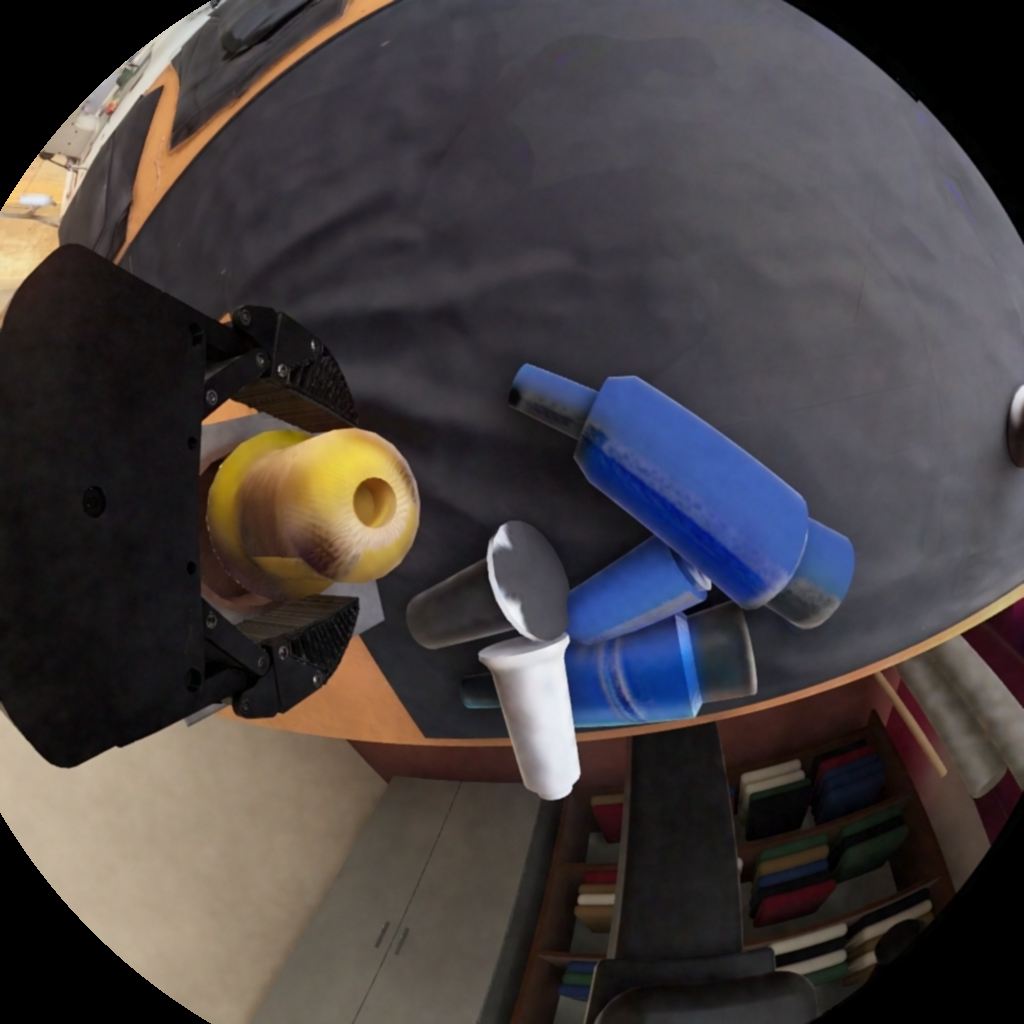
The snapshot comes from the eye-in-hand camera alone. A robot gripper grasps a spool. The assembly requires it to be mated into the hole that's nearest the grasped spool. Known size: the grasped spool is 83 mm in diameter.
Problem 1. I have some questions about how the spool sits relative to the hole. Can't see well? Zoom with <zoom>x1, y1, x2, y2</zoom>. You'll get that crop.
<zoom>80, 300, 470, 690</zoom>
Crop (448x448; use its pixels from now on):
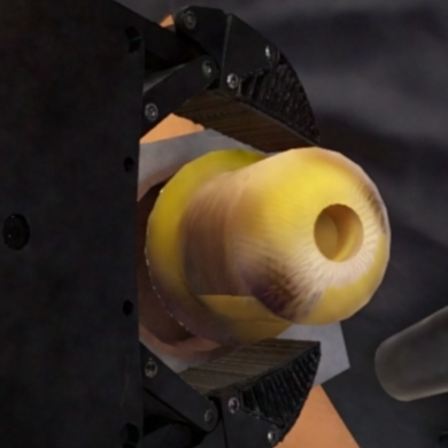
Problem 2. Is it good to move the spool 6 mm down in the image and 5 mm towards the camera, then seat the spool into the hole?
Not yet. Swing the spool's tail end 12.8° away from the camera, pivoting on its leading end. Then make that move, and slide it straight in.
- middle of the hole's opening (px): (200, 261)
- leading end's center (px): (238, 247)
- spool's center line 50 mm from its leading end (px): (281, 240)
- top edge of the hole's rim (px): (199, 170)
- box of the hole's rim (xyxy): [119, 171, 270, 350]
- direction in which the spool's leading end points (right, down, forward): [-0.75, 0.05, 0.66]
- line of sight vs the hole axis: 25.8°
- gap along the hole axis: 30 mm
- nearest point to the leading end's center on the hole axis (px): (229, 260)
